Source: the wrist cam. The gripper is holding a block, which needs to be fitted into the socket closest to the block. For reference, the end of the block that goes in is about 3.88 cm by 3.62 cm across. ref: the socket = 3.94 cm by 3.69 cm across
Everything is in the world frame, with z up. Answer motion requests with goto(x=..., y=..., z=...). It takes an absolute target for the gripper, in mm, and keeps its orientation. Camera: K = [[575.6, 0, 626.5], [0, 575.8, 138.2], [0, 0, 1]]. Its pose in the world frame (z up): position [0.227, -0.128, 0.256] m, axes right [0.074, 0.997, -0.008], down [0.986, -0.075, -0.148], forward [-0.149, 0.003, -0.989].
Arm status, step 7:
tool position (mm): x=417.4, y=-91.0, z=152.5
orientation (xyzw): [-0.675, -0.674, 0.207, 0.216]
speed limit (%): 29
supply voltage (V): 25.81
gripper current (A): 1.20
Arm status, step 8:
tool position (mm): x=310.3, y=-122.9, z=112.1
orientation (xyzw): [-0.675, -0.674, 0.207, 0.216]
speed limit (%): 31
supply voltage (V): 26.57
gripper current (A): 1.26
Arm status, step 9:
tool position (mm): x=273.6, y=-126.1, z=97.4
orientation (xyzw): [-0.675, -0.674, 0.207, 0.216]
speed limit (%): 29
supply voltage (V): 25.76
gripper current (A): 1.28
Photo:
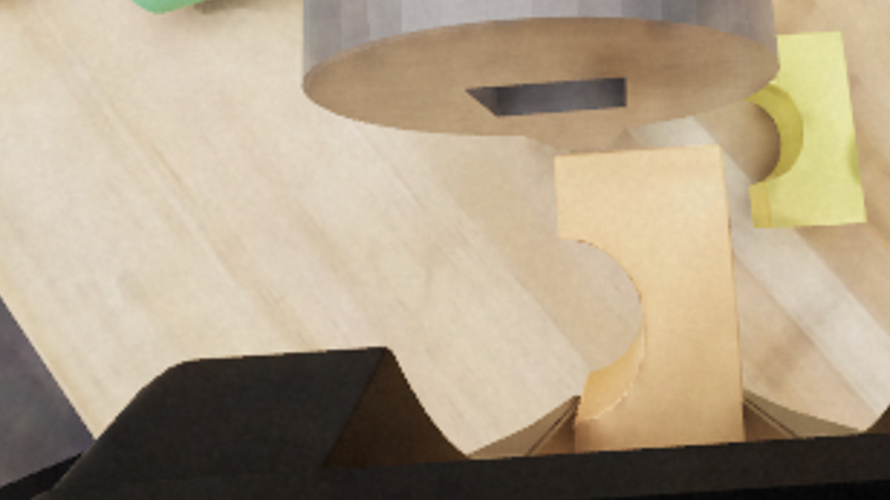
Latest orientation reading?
[-0.675, -0.674, 0.207, 0.216]

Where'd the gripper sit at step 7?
x=417.4, y=-91.0, z=152.5
